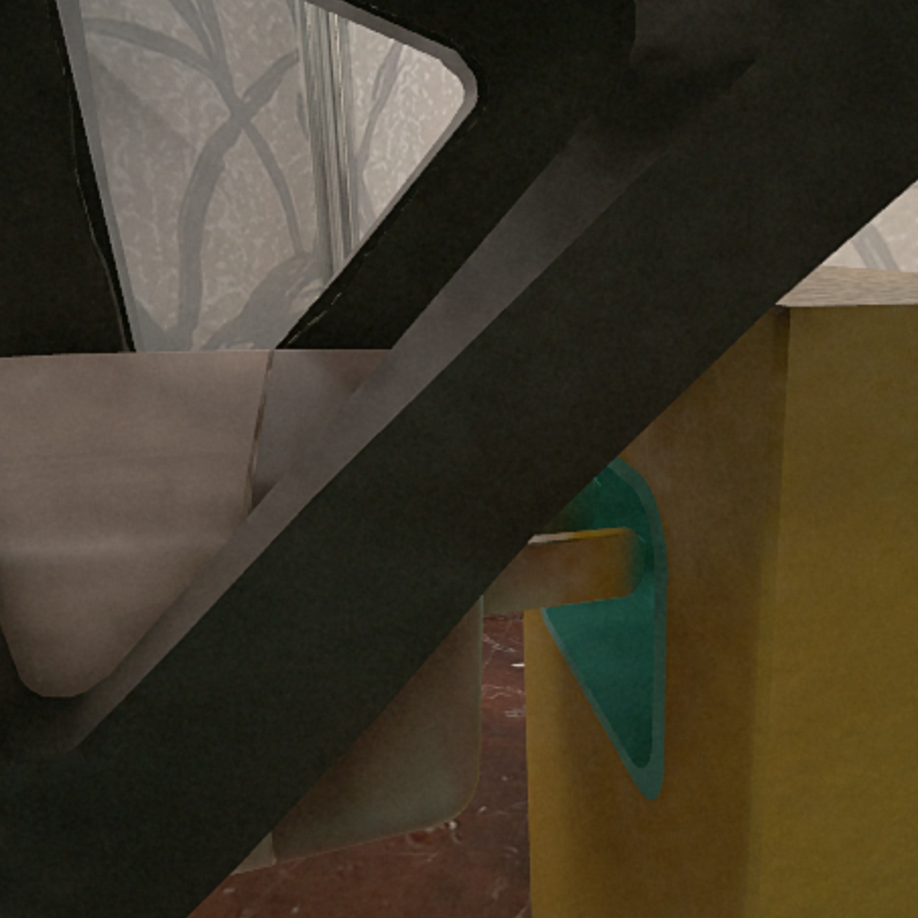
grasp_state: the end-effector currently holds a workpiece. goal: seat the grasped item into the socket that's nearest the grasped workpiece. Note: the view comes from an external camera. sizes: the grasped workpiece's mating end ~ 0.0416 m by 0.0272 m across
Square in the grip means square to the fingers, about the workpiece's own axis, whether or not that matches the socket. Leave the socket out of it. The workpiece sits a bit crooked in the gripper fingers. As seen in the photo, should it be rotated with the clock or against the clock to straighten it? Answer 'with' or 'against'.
against
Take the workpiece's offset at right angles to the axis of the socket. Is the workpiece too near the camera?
Yes
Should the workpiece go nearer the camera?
No
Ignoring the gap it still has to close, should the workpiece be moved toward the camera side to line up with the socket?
No
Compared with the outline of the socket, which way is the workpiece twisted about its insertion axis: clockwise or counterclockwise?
It's twisted clockwise.
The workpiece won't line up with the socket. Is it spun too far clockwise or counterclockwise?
It's spun 6.7° too far clockwise.
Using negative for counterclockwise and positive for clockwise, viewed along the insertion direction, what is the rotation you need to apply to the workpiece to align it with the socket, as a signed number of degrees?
-6.7°
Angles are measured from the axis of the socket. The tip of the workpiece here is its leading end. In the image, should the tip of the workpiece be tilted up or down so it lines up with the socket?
up
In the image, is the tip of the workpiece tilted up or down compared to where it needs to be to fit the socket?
down
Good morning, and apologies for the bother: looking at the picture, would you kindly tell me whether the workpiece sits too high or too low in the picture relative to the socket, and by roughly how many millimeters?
Too high, by 3.3 mm
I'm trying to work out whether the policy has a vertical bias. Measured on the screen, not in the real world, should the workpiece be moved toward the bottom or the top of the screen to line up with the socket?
Bottom
